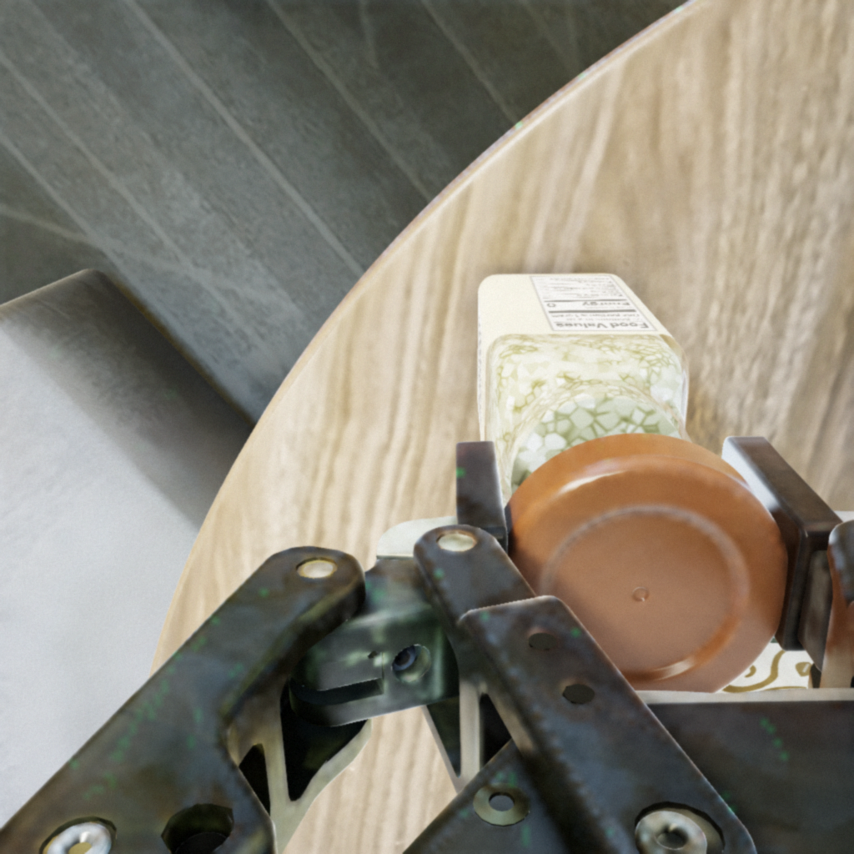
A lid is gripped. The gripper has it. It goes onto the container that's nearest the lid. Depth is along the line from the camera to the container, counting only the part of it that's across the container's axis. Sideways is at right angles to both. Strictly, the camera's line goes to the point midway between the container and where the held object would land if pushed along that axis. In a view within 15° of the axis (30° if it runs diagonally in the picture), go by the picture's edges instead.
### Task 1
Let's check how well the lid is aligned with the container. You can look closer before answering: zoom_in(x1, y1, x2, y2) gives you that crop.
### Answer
zoom_in(344, 260, 854, 770)
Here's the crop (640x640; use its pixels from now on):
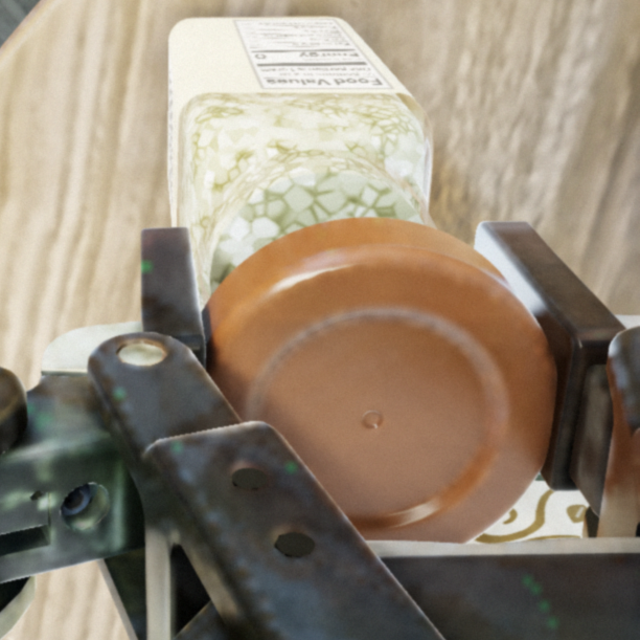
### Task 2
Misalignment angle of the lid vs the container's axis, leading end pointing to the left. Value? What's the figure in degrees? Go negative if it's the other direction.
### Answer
0
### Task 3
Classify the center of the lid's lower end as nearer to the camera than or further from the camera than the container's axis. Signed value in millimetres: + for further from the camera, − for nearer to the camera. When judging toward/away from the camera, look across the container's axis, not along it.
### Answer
2.2
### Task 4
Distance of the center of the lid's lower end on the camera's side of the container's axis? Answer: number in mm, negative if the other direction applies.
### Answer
-2.2
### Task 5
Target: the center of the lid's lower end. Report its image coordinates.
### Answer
(356, 376)
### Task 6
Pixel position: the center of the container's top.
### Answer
(322, 281)
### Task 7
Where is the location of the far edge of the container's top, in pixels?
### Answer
(361, 382)
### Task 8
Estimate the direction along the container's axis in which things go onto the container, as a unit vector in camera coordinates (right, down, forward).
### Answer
[0.02, -0.35, 0.94]
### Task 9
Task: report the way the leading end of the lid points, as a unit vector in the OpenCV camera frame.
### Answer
[0.03, -0.34, 0.94]
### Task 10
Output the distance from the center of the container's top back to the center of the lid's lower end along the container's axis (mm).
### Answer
25.5 mm
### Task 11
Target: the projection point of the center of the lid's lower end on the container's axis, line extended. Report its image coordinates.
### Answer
(353, 362)
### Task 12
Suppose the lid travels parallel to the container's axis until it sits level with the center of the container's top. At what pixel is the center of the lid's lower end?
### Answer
(325, 294)
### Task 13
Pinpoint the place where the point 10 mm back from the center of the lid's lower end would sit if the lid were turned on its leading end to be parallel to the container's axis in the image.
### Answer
(371, 416)
